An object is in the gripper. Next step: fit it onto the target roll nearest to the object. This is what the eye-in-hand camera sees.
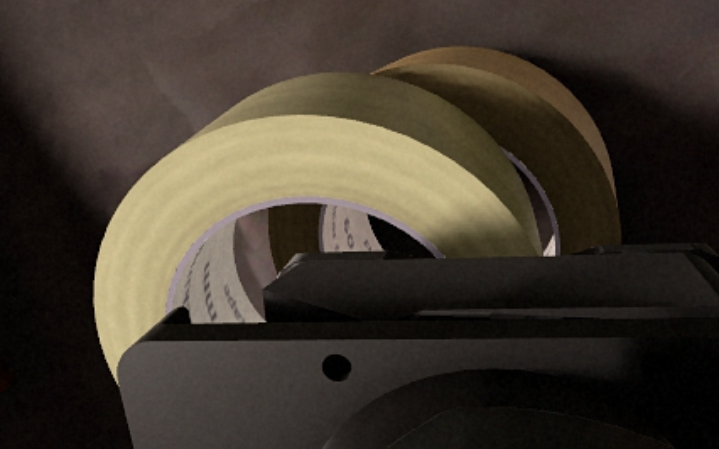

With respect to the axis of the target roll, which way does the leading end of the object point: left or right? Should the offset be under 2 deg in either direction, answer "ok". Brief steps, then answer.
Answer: Leading end at (352, 261)
10 mm back along its center line: (347, 276)
If it were straight, that would be at (342, 274)
The difference has a component of 4.8 px right
At about 3.29 px/mm, that's 4.8 / 3.29 = 1.5 mm
Its back end leans asin(1.5 / 10) = 9° that way, so its leading end points left
Answer: Left
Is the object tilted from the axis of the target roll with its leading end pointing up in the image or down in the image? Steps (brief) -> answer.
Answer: Leading end at (352, 261)
10 mm back along its center line: (347, 276)
If it were straight, that would be at (342, 274)
The difference has a component of 1.5 px down in the image
At about 3.14 px/mm, that's 1.5 / 3.14 = 0.5 mm
Its back end leans asin(0.5 / 10) = 3° that way, so its leading end points up in the image
Answer: Up
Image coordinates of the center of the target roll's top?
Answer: (434, 249)
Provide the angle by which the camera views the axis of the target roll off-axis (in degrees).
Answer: 24 deg
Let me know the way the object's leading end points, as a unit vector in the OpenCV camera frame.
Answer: [0.08, -0.46, 0.89]
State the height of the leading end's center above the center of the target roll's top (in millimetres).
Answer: 12.8 mm
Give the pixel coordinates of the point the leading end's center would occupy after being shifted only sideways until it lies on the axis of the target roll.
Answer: (426, 265)
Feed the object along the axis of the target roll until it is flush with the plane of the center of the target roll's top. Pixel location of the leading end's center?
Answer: (364, 246)
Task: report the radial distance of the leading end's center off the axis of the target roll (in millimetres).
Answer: 22.9 mm
